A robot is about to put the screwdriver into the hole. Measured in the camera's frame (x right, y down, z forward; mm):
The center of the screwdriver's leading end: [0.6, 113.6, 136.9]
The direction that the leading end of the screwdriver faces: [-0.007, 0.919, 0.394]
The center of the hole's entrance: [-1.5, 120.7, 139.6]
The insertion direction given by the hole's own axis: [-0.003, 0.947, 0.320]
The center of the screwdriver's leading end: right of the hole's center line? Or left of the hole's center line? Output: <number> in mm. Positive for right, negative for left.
+2.1
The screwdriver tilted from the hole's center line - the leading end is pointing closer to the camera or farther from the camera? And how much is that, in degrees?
5 degrees farther
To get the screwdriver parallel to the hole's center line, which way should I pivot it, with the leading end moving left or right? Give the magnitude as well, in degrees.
0 degrees
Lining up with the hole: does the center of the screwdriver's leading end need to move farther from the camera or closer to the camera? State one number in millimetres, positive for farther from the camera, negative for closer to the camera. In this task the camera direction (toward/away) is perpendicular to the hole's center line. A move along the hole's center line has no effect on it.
+0.2
